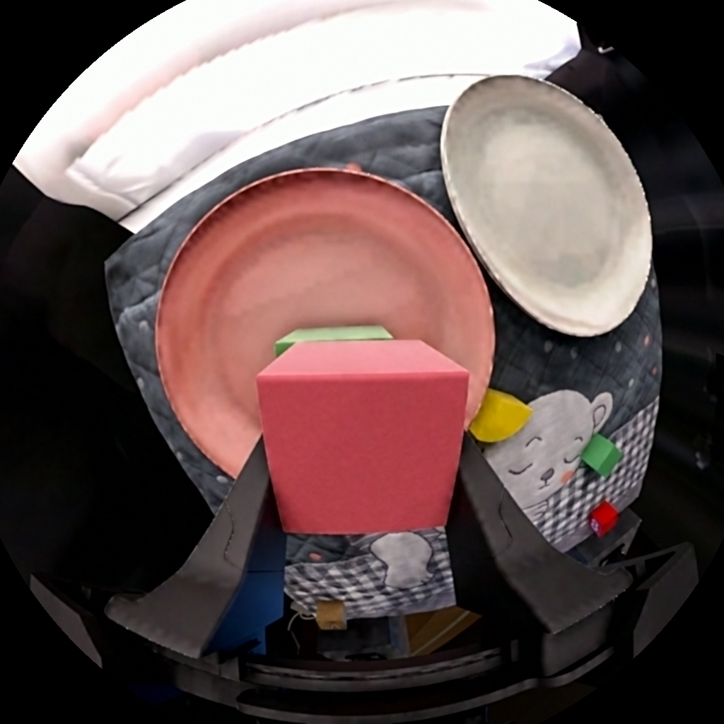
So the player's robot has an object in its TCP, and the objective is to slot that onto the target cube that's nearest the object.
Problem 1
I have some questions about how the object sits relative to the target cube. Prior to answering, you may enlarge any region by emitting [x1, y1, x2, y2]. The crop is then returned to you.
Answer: [270, 270, 560, 560]
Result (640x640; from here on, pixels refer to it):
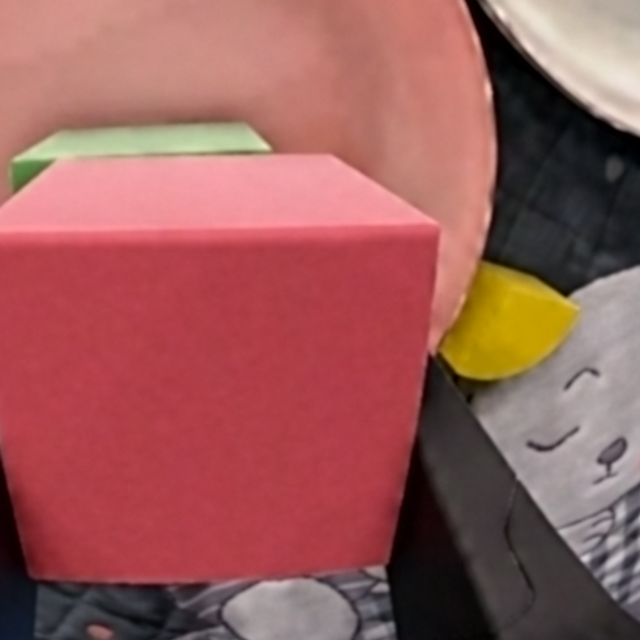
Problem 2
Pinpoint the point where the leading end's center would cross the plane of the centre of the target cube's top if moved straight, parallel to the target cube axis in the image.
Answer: [196, 281]
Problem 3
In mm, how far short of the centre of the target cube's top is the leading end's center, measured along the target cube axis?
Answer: 3.2 mm
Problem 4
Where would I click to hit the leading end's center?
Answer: [197, 286]
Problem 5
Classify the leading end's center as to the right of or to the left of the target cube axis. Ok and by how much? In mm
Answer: 9.7 mm right
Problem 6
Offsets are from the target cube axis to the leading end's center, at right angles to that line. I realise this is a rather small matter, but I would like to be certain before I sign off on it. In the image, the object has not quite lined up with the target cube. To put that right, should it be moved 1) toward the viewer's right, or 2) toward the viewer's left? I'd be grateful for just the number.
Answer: 2
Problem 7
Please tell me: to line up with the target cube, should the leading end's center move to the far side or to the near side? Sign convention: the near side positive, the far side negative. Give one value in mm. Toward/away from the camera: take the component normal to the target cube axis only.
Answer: -0.9
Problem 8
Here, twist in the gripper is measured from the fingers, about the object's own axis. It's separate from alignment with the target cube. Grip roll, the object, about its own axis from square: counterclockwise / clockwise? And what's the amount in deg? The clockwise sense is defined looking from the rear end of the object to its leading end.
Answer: 1° clockwise
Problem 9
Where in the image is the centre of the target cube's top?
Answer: [146, 282]
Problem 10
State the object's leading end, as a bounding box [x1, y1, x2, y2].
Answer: [57, 154, 332, 400]
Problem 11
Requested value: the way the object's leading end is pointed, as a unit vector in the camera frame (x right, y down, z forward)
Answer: [-0.04, -0.23, 0.97]
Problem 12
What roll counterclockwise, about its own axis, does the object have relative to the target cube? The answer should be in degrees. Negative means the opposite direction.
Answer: -1
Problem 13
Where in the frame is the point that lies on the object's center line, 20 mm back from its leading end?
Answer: [200, 332]
